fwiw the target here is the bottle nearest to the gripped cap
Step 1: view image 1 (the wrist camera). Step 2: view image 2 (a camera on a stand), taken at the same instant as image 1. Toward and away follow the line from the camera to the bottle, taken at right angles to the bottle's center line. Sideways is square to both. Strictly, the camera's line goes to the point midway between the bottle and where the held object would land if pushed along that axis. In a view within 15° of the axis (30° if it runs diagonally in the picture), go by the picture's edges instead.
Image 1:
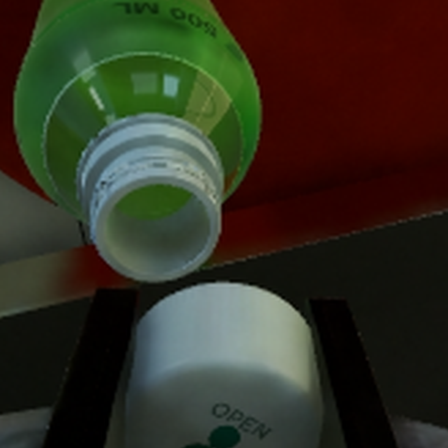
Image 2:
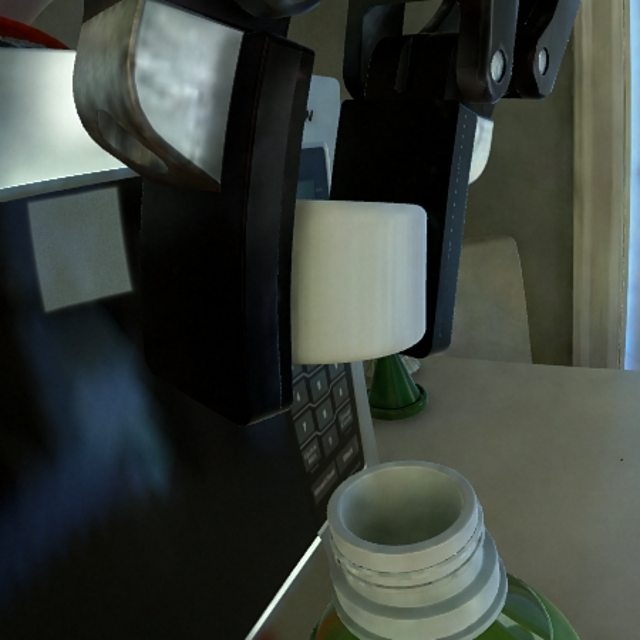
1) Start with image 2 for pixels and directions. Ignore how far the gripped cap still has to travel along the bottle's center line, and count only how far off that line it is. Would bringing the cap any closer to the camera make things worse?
Yes
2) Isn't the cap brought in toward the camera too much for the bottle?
Yes
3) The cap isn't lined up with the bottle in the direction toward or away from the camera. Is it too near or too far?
Too near
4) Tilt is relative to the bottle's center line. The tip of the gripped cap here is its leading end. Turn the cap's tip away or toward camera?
away
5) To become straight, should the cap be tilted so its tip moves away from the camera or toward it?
It should be tilted so its tip moves away from the camera.
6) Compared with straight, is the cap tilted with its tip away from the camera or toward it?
It's tilted with its tip toward the camera.
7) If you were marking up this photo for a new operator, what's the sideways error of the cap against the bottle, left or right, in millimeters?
Left, 8 mm
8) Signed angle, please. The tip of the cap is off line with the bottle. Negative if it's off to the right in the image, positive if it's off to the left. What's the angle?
6.7°
